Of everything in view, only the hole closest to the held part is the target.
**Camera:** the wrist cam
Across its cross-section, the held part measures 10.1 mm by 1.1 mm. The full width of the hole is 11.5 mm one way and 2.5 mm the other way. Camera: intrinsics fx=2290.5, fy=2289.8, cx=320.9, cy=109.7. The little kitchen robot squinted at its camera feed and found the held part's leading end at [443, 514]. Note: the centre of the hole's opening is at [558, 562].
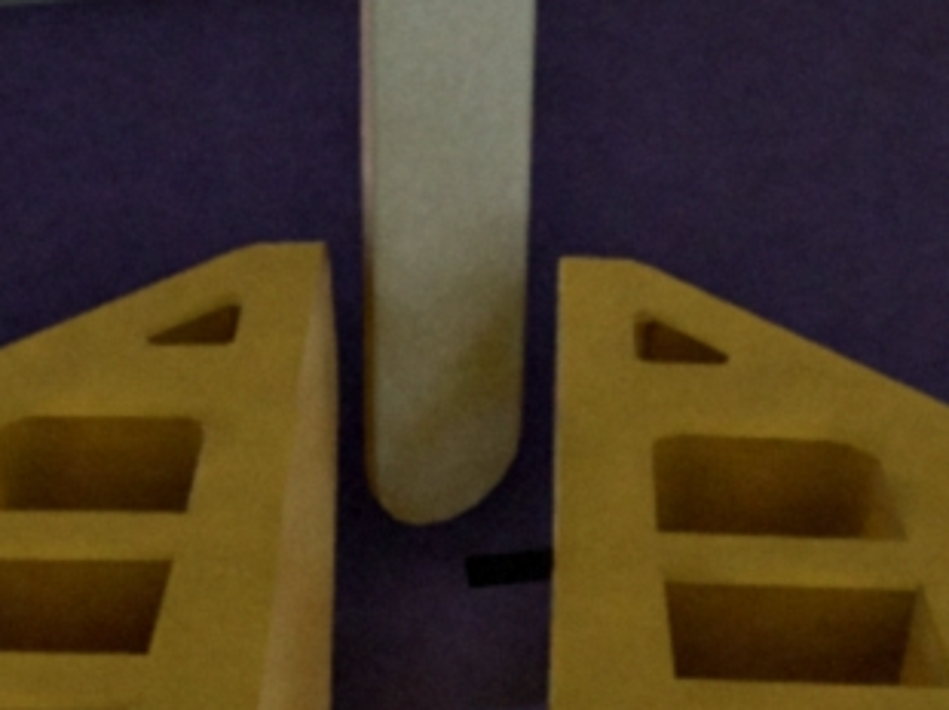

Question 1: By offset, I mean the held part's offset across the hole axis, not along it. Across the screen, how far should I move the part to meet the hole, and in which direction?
7.1 mm to the right
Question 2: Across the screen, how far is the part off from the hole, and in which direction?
7.1 mm to the left
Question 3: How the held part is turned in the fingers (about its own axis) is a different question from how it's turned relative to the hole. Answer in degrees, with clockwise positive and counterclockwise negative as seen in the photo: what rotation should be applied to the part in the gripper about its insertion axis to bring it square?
+32°
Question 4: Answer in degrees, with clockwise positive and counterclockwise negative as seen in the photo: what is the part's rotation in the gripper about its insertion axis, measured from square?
-32°
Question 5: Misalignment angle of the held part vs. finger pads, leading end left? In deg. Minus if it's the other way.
+1
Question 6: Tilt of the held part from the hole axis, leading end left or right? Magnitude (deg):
Left, 1°
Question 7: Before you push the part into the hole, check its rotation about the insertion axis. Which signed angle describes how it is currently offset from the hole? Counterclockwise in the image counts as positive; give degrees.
+22°
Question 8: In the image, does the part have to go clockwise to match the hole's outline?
Yes.
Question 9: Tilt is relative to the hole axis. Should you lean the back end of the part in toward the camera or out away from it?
toward
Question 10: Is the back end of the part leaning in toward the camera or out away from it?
away
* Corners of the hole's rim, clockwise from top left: [463, 557], [646, 537], [654, 568], [469, 588]
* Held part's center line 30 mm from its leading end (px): [448, 87]
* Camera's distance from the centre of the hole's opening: 14.5 cm
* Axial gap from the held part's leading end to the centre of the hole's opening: 3.9 mm
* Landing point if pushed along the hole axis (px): [444, 556]
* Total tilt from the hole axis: 8°
